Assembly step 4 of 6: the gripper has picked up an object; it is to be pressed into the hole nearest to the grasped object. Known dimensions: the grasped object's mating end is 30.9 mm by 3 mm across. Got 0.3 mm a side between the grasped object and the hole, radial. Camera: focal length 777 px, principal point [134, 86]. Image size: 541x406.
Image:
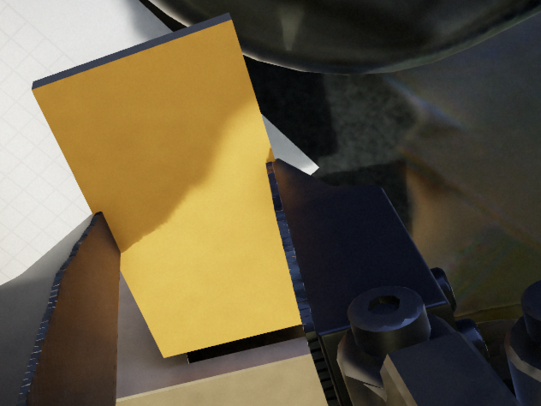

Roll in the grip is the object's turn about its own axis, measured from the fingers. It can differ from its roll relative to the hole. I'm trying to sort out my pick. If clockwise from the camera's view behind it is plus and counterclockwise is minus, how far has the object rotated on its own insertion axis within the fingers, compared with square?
-2°
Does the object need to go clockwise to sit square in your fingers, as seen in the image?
Yes
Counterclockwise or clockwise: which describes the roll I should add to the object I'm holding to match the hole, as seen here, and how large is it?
Counterclockwise, 4°.
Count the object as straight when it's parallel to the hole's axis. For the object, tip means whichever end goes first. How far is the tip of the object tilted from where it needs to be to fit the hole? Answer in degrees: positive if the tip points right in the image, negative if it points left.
+7°
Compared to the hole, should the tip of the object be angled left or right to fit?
Left.
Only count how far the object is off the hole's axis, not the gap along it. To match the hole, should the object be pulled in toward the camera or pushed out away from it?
Pushed out
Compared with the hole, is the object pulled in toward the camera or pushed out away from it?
Pulled in
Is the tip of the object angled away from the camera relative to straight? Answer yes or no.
yes
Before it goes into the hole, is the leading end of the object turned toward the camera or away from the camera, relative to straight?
away
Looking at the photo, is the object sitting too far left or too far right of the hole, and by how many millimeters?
Too far left, 4.5 mm
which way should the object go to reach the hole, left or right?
right
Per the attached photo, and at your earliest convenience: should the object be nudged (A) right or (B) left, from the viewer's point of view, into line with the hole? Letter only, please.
A
